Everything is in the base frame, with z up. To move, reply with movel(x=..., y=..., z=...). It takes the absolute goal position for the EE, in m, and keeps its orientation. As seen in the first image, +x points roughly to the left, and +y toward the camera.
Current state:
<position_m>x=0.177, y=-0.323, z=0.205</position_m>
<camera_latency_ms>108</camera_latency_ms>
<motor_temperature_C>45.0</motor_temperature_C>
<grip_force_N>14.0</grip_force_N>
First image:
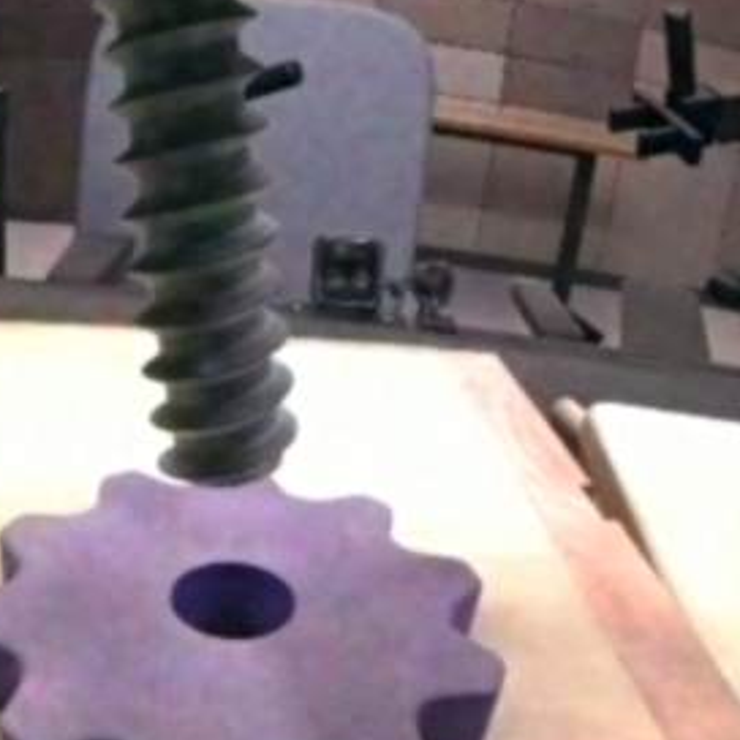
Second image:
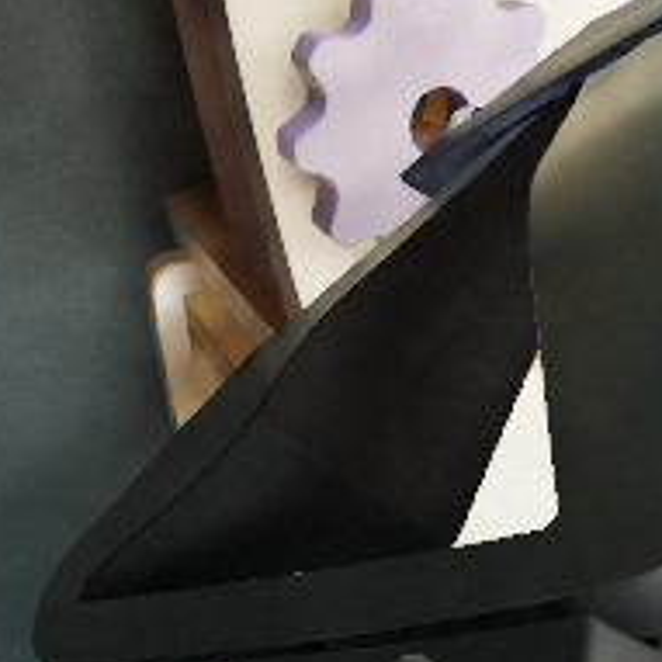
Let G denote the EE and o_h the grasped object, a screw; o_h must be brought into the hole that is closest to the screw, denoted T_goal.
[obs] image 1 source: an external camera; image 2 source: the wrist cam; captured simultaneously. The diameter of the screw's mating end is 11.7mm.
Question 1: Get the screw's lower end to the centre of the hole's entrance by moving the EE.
movel(x=0.176, y=-0.327, z=0.188)
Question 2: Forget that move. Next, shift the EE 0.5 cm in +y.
movel(x=0.177, y=-0.318, z=0.205)
